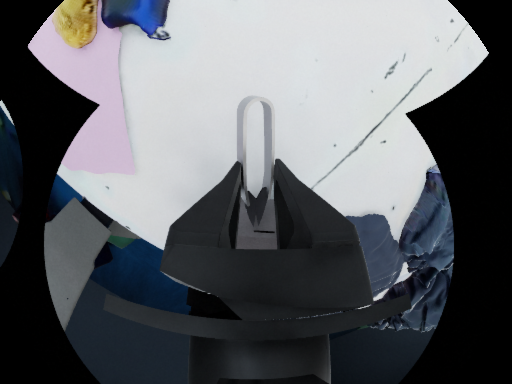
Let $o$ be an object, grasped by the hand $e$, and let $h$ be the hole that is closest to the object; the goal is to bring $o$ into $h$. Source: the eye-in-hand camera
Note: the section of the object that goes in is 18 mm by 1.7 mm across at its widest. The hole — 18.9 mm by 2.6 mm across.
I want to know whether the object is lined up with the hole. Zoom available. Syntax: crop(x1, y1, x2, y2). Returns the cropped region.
crop(210, 150, 320, 260)
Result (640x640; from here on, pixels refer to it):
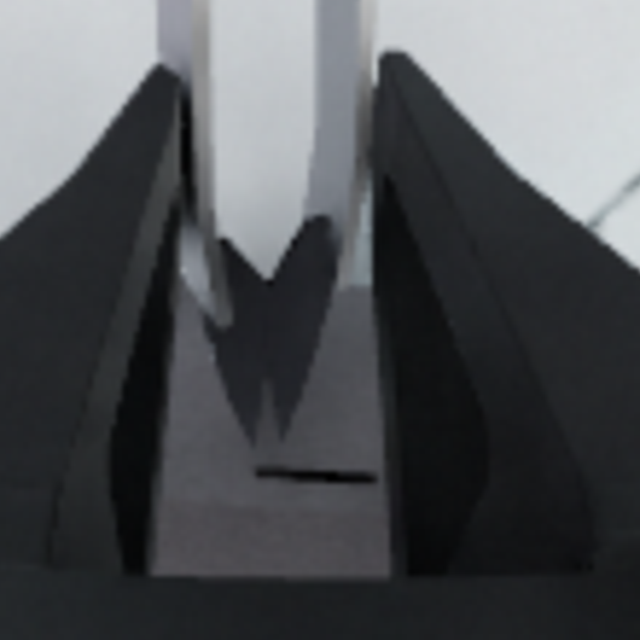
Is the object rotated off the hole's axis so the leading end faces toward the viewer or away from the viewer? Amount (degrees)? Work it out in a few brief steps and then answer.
If it were straight, the object would be seen about 46° from end-on
It's seen about 43° from end-on
Its back end leans 46 - 43 = 3° toward the viewer, so its leading end points away from the viewer
Answer: 3 deg away
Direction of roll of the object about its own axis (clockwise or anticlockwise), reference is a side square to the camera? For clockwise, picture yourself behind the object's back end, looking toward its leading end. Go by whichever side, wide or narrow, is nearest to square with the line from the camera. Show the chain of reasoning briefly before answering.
Across its leading end, its midline runs from (250, 452) to (284, 443)
Square to the camera, that would run from (249, 447) to (285, 447)
So it's rolled about 21° anticlockwise
Answer: anticlockwise
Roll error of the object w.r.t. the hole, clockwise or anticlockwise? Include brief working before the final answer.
Across its leading end, its midline runs from (250, 452) to (284, 443)
Matched to the hole, that would run from (249, 446) to (285, 449)
So it's rolled about 27° anticlockwise
Answer: anticlockwise
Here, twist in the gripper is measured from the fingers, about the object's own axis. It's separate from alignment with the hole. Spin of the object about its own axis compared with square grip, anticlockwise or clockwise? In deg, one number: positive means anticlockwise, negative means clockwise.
+21
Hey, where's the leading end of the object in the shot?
(267, 447)
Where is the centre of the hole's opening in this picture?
(315, 476)
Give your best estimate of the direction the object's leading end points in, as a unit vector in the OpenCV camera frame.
[0.00, 0.80, 0.59]
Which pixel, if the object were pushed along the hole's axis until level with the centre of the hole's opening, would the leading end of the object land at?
(267, 475)
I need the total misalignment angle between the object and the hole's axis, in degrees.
3
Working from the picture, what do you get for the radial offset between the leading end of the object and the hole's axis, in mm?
7.3
